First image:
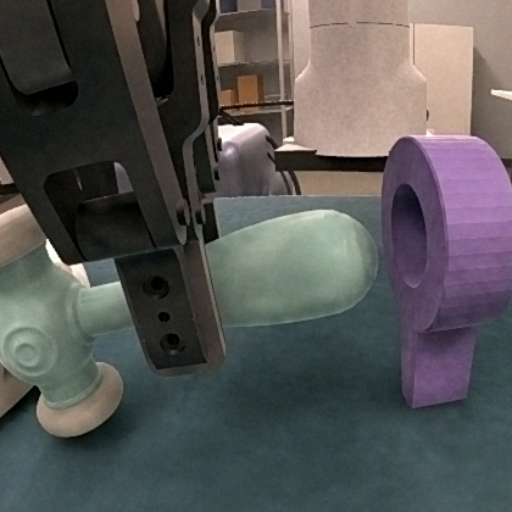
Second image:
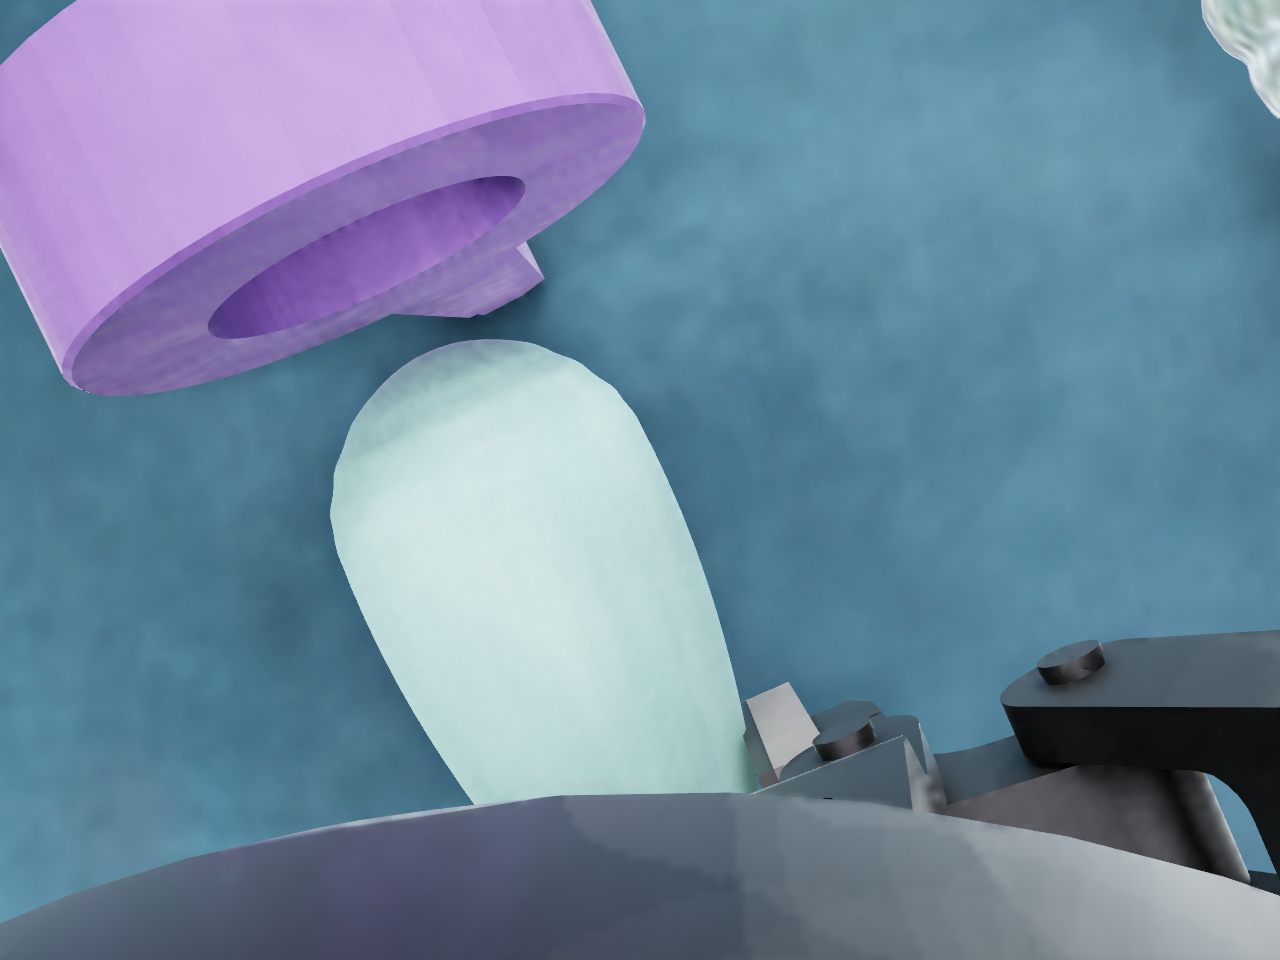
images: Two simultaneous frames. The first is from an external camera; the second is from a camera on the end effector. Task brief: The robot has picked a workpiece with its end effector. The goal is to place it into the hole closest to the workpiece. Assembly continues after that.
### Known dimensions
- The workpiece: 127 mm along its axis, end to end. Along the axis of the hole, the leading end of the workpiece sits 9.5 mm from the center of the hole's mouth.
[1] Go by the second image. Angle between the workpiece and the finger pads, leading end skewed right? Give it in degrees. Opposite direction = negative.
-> -1

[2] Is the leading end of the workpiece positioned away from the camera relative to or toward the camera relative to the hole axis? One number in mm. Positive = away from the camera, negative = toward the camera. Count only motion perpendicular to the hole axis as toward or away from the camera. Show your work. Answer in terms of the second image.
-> The second image: leading end at (427, 352), hole at (370, 260)
The first image: leading end at (376, 251), hole at (407, 234)
Let g be the gap along the axis, d the offset away from the second image's camera, and s the offset to the right in the second image
s ≈ 1.1 mm
In the second image it looks 10.2 mm out along the axis: 0.97 g + 0.22 d = 10.2
In the first image it looks 4.2 mm across the axis (down is positive): 0.87 d + 0.48 s = 4.2
Solving: g = 9.6 mm, d = 4.2 mm
So: 4.2

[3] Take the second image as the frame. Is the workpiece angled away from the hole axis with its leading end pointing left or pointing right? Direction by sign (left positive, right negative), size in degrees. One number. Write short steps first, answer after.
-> Leading end at (427, 352)
30 mm back along its center line: (557, 629)
If it were straight, that would be at (563, 630)
The difference has a component of 5.5 px left
At about 10.28 px/mm, that's 5.5 / 10.28 = 0.5 mm
Its tail end leans asin(0.5 / 30) = 1° that way, so its leading end points right
So: -1

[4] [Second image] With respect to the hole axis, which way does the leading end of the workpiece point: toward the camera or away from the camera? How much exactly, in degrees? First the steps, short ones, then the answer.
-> If it were straight, the workpiece would be seen about 81° from end-on
It's seen about 87° from end-on
Its tail end leans 87 - 81 = 6° away from the camera, so its leading end points toward the camera
So: toward, 6°

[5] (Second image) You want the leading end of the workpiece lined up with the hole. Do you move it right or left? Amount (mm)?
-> left, 1.1 mm

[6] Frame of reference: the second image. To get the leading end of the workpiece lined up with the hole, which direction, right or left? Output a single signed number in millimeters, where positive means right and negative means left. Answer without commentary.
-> -1.1
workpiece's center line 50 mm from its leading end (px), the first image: (208, 285)
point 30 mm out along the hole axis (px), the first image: (306, 244)
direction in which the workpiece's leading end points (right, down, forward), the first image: [0.98, -0.20, 0.08]
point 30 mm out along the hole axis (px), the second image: (510, 547)
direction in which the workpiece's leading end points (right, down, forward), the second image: [-0.41, -0.91, -0.09]
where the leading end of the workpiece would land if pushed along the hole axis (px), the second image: (384, 264)
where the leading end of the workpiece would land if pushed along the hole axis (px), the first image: (407, 249)
